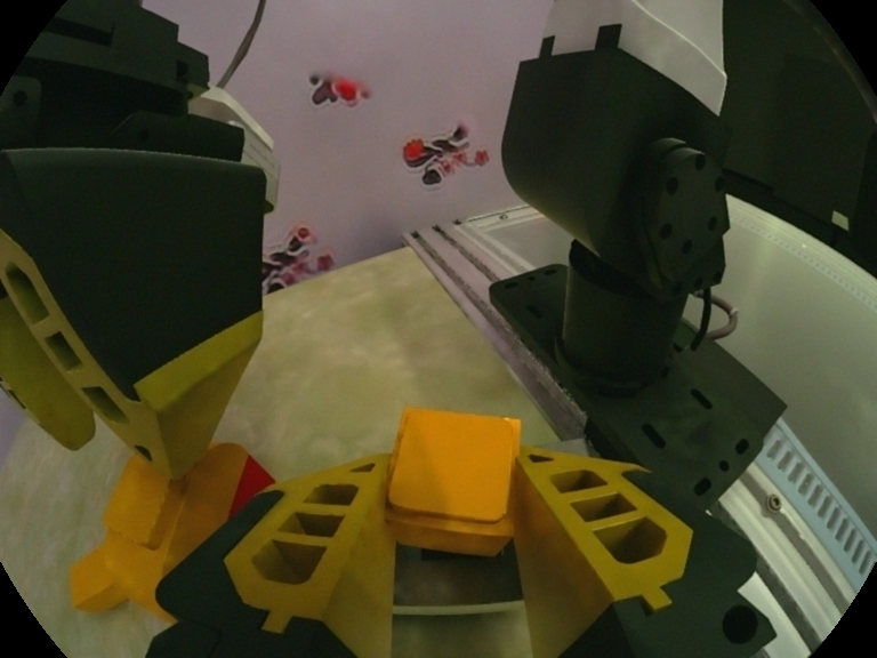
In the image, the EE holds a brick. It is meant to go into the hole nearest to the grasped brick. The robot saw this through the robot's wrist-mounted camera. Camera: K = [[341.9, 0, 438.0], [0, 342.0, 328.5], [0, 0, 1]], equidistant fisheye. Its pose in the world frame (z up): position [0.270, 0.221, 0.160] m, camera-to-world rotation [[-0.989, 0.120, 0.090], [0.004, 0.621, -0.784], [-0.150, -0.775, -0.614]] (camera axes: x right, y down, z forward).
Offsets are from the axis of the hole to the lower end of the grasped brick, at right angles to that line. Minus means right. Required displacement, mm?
1 mm
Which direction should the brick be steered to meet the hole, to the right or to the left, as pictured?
It should be steered to the left.
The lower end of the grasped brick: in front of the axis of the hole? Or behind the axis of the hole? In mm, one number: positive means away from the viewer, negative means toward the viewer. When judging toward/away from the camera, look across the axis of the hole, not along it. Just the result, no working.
1
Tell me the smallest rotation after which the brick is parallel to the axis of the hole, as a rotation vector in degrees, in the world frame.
[7, 6, 0]
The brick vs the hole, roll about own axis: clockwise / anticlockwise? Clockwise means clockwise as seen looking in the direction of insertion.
Clockwise
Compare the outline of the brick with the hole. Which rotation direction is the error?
Clockwise
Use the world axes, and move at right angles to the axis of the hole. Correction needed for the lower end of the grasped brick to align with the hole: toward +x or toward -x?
+x
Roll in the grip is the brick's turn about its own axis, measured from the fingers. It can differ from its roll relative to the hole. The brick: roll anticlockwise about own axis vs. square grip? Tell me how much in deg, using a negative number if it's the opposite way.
-11
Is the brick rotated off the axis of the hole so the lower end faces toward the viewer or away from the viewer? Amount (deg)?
Away, 8°
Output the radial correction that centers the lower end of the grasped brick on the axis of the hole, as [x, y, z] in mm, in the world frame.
[0.7, 1.5, 0.0]
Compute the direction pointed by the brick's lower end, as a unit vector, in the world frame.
[0.11, -0.12, -0.99]
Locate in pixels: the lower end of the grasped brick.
(453, 507)
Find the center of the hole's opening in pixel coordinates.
(453, 516)
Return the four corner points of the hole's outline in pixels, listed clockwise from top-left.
(410, 479), (495, 472), (503, 555), (406, 560)
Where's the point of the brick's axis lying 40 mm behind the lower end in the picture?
(453, 465)
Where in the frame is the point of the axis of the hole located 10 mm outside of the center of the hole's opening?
(449, 506)
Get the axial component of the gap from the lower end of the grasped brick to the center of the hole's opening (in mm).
5 mm
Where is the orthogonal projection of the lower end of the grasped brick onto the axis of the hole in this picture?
(451, 511)
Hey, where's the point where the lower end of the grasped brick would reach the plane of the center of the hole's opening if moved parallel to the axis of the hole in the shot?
(455, 512)
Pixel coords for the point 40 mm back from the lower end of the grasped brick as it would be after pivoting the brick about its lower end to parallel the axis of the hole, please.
(435, 449)
